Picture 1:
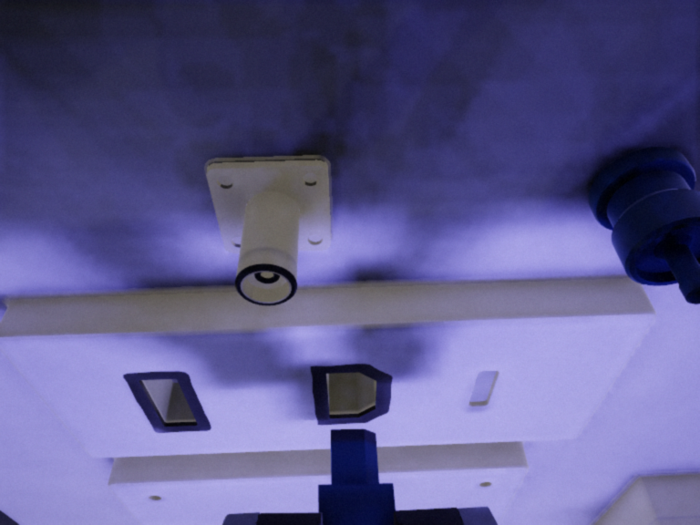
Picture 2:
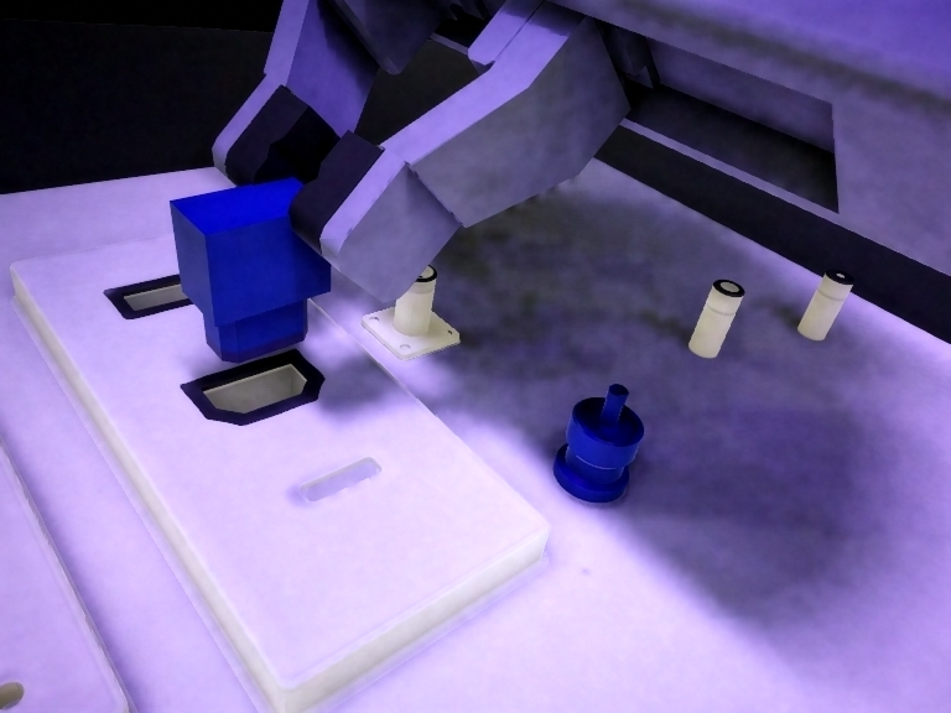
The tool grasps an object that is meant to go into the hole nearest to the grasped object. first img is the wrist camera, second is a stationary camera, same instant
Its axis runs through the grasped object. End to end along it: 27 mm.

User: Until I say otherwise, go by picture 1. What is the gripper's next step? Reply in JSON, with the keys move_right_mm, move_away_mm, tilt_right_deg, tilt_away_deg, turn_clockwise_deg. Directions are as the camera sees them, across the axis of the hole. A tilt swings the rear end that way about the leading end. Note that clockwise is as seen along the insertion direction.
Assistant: {"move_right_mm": 0.0, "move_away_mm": 0.2, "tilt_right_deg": 0, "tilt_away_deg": -3, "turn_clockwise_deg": 0}
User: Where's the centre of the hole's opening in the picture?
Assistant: (351, 396)
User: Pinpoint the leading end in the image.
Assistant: (354, 446)
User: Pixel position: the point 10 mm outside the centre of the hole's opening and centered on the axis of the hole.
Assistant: (353, 443)
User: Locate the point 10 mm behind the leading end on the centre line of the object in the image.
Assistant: (355, 501)
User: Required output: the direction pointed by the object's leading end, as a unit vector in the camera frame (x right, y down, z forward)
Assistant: [-0.03, -0.77, 0.64]
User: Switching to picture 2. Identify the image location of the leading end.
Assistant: (261, 340)
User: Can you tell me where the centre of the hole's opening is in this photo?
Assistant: (260, 388)
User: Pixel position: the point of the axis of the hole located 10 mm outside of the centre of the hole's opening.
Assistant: (259, 344)
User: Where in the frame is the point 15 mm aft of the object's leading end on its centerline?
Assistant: (256, 267)
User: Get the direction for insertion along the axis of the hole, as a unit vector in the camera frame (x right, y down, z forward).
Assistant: [-0.17, 0.80, 0.58]
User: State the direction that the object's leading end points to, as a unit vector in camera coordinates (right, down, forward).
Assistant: [-0.12, 0.79, 0.60]
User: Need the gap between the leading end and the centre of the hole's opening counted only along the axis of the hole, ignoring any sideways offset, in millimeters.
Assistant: 10.8 mm
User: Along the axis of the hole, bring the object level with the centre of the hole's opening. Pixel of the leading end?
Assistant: (261, 387)
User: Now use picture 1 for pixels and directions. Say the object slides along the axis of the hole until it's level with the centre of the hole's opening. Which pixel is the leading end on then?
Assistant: (351, 395)
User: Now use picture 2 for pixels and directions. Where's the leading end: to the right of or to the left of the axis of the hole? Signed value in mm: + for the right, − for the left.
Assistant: +0.2
